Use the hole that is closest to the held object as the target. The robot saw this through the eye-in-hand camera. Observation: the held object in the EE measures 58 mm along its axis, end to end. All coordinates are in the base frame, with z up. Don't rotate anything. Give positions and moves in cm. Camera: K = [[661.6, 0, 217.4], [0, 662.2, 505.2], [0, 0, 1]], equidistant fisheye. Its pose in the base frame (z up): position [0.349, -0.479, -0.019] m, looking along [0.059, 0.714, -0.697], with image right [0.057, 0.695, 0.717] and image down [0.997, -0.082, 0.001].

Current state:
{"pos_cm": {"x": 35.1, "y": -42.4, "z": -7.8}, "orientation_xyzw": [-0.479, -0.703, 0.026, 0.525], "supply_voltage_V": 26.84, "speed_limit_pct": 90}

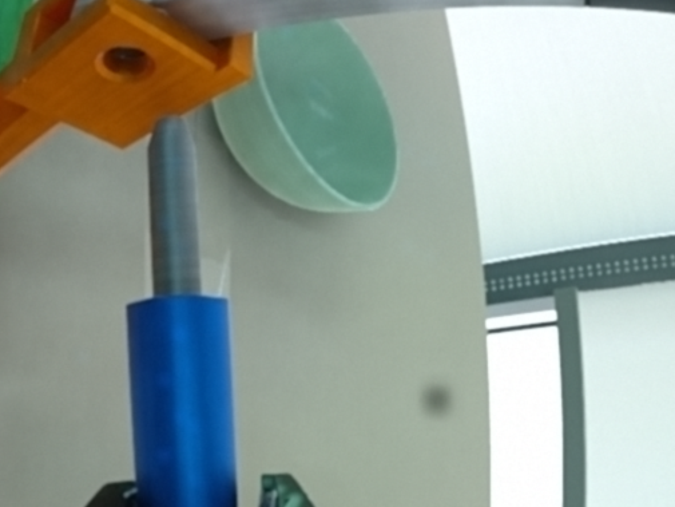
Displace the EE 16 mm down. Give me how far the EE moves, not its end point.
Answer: {"x": 0.0, "y": 0.0, "z": -1.6}

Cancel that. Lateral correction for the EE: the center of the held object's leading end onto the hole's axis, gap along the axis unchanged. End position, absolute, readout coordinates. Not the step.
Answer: {"x": 35.0, "y": -42.8, "z": -8.3}
